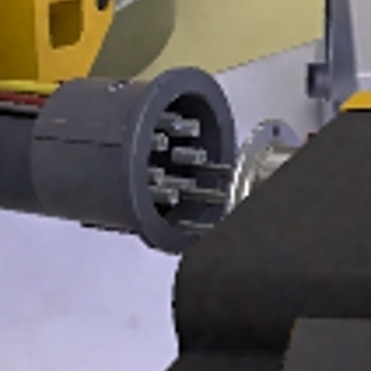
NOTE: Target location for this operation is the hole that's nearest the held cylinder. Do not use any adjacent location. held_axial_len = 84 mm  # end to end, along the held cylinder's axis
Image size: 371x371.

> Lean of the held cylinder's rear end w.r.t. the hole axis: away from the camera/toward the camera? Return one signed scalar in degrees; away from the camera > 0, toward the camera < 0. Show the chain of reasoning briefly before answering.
If it were straight, the held cylinder would be seen about 56° from end-on
It's seen about 61° from end-on
Its rear end leans 61 - 56 = 5° away from the camera, so its leading end points toward the camera
Final answer: 5
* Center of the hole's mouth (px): (188, 159)
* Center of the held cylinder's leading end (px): (196, 202)
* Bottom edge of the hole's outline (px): (179, 227)
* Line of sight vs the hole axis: 55°
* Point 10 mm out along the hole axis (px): (238, 164)
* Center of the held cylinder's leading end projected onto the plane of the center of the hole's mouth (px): (188, 201)
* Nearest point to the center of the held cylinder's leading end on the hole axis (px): (195, 160)
